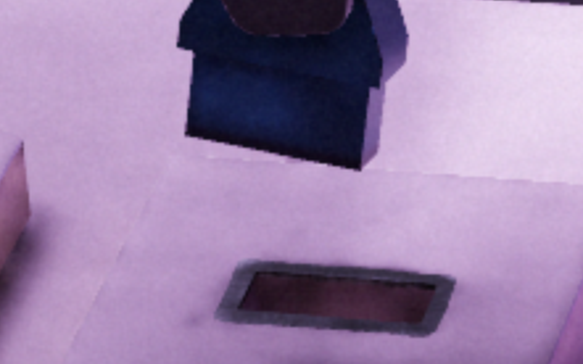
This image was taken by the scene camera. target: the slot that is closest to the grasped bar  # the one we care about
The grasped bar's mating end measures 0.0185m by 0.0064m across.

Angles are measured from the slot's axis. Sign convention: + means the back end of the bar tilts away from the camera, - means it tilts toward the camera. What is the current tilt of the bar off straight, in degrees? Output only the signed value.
+11
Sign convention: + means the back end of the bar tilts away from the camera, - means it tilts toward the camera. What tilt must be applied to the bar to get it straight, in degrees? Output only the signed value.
-11
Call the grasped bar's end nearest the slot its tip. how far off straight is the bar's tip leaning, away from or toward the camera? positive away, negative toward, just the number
-11°
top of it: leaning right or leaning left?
right
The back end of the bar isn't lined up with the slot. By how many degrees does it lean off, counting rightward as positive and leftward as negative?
+11°
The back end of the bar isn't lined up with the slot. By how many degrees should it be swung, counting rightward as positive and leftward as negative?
-11°
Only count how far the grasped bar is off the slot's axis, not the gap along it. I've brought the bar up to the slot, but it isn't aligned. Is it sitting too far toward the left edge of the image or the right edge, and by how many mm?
The left edge, 4.3 mm
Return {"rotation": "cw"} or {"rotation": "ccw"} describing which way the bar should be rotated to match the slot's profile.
{"rotation": "ccw"}
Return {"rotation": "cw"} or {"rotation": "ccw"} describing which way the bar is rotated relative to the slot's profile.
{"rotation": "cw"}
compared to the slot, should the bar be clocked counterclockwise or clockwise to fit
counterclockwise
